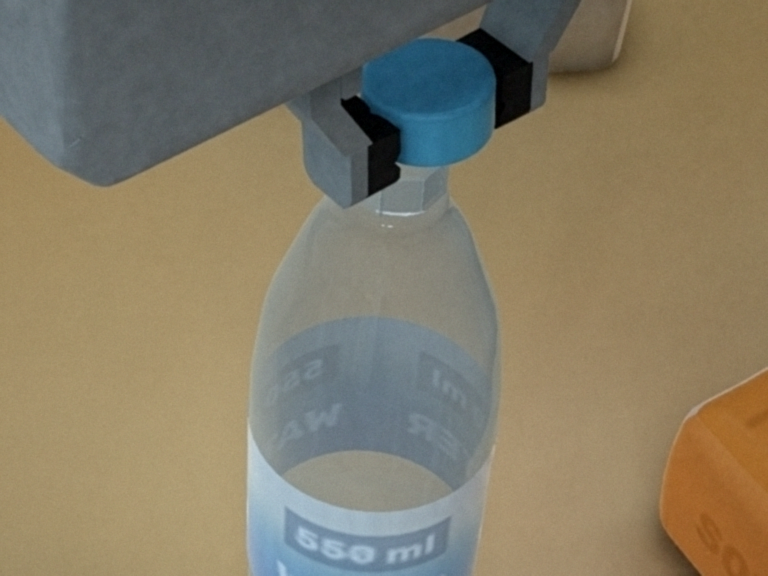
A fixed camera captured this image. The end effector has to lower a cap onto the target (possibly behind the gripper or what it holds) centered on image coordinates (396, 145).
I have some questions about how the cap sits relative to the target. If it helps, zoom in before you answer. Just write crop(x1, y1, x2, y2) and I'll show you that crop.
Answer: crop(270, 0, 560, 290)
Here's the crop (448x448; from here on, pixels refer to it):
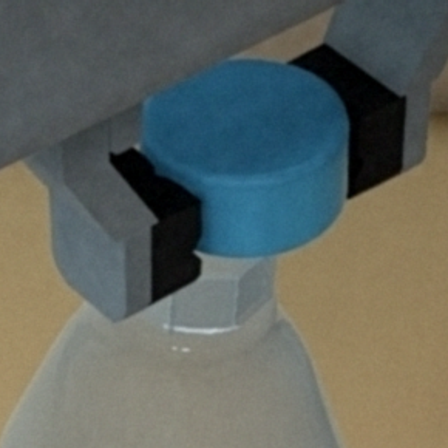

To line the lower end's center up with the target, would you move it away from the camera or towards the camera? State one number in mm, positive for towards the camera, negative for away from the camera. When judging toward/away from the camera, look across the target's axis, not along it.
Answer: 3.5

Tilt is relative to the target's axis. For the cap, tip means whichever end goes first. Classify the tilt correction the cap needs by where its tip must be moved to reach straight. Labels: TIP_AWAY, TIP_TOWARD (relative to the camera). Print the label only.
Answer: TIP_AWAY

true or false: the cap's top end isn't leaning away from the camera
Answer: false

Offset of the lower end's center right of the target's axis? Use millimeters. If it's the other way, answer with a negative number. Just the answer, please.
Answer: 6.8

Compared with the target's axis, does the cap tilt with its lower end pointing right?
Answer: yes
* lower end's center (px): [243, 197]
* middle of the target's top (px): [195, 224]
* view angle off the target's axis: 47°
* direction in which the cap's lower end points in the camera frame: [0.02, 0.73, 0.68]
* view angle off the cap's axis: 52°
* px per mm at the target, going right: 6.7
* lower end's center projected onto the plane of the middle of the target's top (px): [242, 212]
